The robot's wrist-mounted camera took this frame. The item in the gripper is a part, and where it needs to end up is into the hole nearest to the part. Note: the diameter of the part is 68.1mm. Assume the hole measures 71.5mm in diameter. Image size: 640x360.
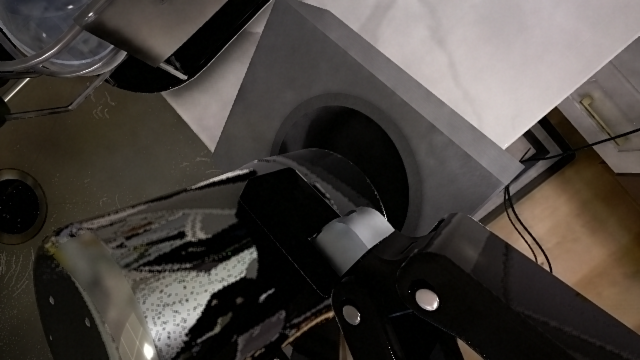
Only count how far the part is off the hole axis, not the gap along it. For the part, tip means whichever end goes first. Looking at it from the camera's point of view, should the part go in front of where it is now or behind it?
front

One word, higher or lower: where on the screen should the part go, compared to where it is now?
higher

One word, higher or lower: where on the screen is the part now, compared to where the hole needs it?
lower

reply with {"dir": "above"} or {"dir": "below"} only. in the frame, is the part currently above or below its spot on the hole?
{"dir": "below"}
